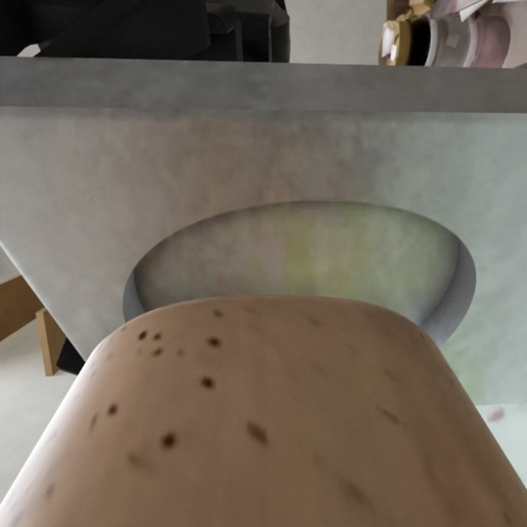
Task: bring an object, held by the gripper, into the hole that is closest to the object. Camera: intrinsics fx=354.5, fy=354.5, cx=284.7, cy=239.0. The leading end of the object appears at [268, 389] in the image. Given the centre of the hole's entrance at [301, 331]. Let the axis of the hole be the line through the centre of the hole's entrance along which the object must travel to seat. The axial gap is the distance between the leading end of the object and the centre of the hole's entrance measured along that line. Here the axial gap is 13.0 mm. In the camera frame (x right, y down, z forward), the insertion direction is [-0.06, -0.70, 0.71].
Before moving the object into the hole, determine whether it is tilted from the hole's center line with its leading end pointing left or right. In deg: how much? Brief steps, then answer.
Leading end at [268, 389]
20 mm back along its center line: [270, 491]
If it were straight, that would be at [271, 492]
The difference has a component of 1.5 px left
At about 5.15 px/mm, that's 1.5 / 5.15 = 0.3 mm
Its back end leans asin(0.3 / 20) = 1° that way, so its leading end points right
Final answer: Right, 1°
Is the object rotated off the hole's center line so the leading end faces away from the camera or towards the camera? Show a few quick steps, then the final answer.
Leading end at [268, 389]
20 mm back along its center line: [270, 491]
If it were straight, that would be at [271, 492]
The difference has a component of 0.7 px towards the camera
At about 1.15 px/mm, that's 0.7 / 1.15 = 0.6 mm
Its back end leans asin(0.6 / 20) = 2° that way, so its leading end points away from the camera
Final answer: Away
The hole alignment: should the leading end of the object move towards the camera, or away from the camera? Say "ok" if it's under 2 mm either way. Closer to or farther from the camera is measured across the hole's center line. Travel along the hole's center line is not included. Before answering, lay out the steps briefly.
Leading end at [268, 389], hole at [301, 331]
Gap along the axis ≈ 13.0 mm
Pushed straight in, it lands at [267, 340]
Its miss has a component of 6.0 px away from the camera
Scale that way ≈ 2.03 px/mm
Offset = 6.0 / 2.03 = 3.0 mm
Final answer: Towards
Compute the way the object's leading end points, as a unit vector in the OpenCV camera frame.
[-0.05, -0.68, 0.73]
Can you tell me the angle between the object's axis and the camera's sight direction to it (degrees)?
66°
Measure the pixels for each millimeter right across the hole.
3.9
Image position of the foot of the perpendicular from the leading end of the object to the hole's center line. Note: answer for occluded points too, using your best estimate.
[306, 381]
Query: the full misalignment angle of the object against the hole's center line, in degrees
2°
